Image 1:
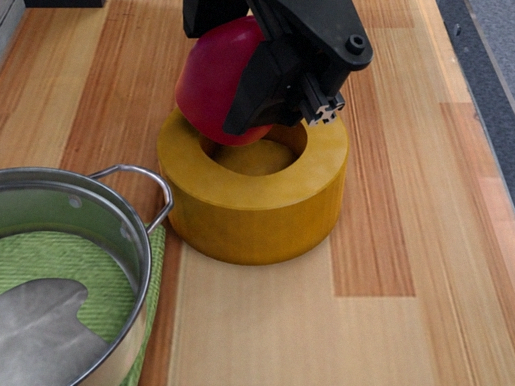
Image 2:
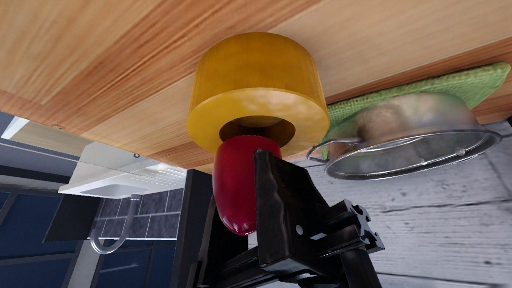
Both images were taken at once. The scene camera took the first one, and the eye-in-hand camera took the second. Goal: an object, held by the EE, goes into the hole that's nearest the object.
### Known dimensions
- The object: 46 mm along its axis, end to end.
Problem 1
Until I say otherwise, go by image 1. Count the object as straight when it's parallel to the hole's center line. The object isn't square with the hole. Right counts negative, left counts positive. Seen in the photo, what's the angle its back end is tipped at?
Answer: -16.4°

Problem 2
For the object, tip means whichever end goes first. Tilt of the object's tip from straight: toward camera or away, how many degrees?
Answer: Away, 12.3°

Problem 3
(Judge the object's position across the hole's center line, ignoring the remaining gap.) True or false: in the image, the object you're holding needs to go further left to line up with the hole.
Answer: False

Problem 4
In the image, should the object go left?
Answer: No

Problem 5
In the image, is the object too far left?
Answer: Yes

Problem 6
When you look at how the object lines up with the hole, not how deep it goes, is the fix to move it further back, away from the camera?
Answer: No

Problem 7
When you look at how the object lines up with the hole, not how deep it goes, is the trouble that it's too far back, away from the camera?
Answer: Yes
